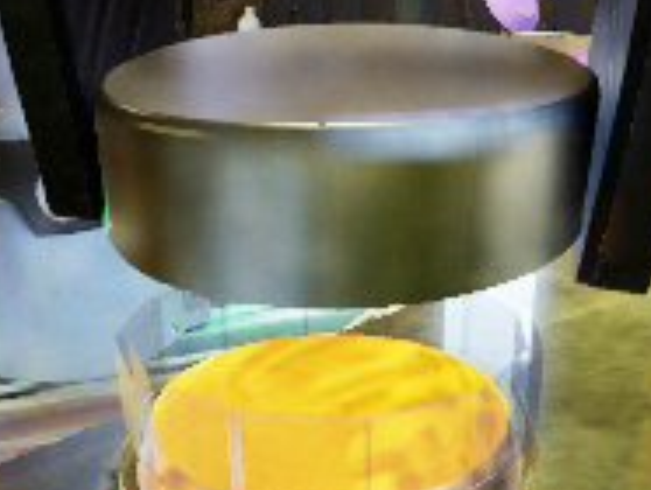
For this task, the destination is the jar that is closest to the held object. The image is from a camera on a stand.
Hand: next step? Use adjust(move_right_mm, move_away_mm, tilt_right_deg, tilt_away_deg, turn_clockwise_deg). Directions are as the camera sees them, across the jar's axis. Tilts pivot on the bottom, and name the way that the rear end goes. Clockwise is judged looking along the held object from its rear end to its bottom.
adjust(-1.6, -4.4, 1, 9, 0)
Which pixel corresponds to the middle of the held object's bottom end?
(345, 193)
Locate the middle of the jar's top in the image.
(328, 320)
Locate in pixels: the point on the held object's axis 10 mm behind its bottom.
(344, 89)
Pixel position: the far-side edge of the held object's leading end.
(343, 127)
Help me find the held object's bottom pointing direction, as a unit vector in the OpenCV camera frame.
[-0.02, 0.87, 0.49]
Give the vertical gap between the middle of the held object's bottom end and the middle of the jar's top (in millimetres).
11.0
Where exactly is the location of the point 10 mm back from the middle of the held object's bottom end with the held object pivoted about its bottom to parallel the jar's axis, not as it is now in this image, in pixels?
(347, 87)
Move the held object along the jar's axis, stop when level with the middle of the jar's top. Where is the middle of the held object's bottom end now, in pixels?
(345, 304)
